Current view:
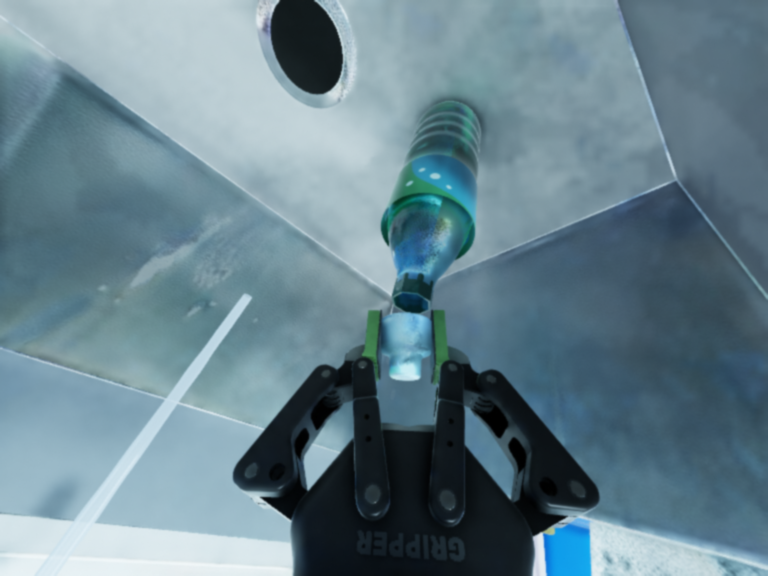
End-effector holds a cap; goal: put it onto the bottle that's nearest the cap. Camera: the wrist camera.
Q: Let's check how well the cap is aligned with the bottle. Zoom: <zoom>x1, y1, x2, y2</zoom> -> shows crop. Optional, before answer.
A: <zoom>340, 260, 490, 410</zoom>
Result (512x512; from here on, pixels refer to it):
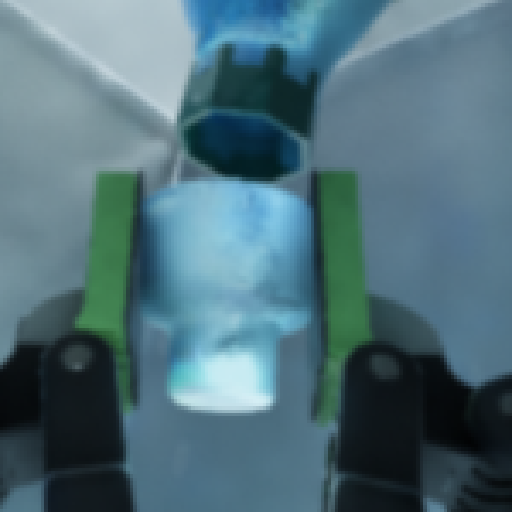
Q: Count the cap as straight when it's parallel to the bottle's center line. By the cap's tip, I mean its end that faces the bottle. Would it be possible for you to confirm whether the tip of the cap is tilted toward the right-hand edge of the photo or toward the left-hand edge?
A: It is tilted toward the left-hand edge.
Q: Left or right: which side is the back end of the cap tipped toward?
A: Right
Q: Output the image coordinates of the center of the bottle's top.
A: [242, 149]
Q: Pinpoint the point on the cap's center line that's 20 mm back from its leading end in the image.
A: [223, 313]
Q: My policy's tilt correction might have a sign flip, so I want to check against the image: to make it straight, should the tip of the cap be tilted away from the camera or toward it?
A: The tip should be tilted away from the camera.
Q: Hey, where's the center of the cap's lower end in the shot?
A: [225, 213]
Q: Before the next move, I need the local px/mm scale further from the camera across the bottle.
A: 2.6
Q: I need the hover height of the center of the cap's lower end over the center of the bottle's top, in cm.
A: 1.63 cm
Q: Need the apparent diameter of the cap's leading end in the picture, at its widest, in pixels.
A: 177 px
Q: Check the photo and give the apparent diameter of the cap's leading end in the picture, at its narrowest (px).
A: 68 px
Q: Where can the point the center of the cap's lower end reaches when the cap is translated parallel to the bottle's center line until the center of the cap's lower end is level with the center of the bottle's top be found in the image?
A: [240, 144]
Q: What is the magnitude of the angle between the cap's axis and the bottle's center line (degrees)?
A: 11°
